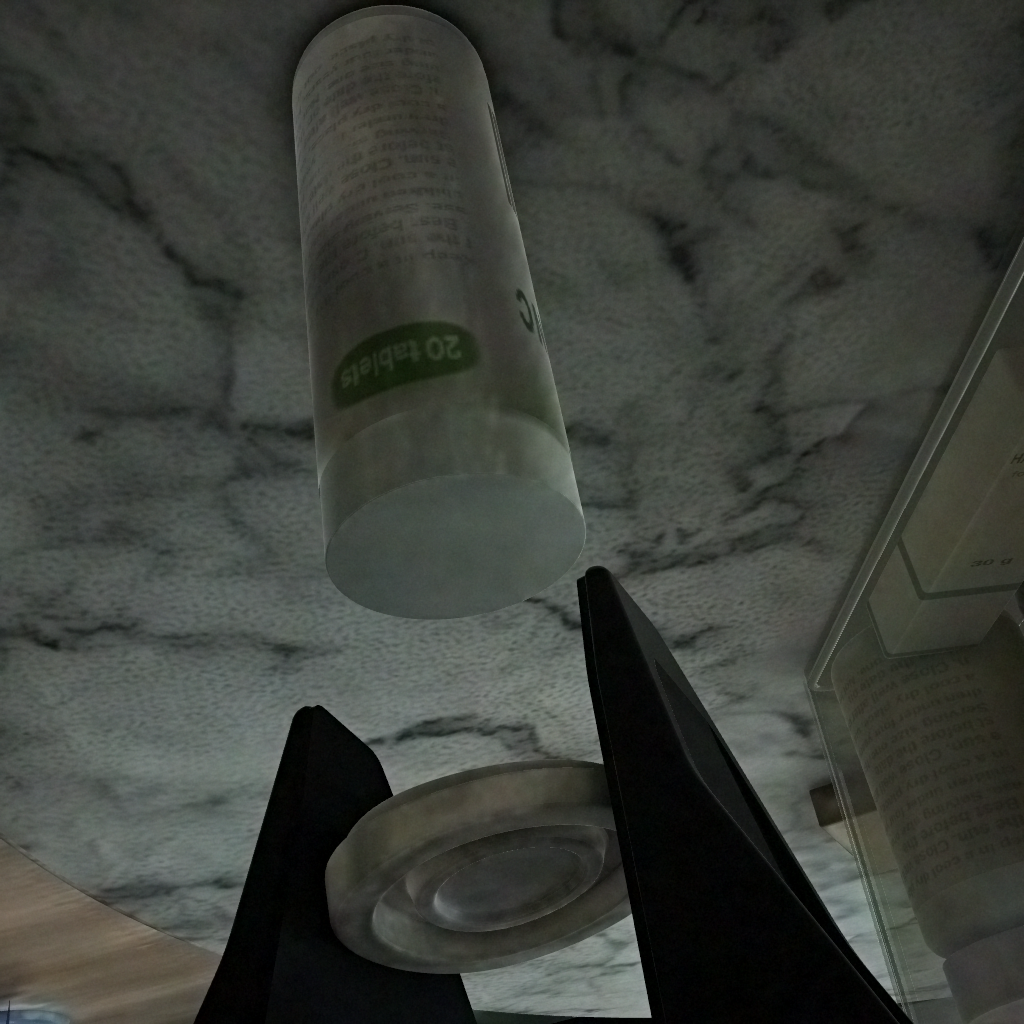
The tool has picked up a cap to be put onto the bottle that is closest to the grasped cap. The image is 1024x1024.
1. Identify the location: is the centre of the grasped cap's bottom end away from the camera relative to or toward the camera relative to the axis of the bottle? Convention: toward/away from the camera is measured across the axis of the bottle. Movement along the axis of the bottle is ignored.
Away

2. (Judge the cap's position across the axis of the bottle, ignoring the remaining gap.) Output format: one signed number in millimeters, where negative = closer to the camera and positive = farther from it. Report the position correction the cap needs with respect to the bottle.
-6

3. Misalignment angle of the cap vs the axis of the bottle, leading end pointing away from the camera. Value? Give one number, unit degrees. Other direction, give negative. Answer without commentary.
5

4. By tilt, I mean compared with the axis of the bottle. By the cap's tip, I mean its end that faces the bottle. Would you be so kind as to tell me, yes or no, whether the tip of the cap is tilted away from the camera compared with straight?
Yes

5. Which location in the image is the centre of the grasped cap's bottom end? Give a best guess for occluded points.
(497, 833)

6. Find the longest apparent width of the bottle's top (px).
264 px

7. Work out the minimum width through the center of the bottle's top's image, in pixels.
144 px

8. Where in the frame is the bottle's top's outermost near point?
(445, 474)

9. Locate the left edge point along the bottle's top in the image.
(325, 573)

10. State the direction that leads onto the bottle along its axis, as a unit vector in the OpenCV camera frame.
[-0.15, -0.81, 0.57]

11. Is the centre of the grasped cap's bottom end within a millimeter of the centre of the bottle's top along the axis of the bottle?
No

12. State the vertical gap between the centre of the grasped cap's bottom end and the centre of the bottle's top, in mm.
29 mm

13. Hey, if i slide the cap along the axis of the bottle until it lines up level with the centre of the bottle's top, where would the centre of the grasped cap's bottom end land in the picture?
(460, 583)
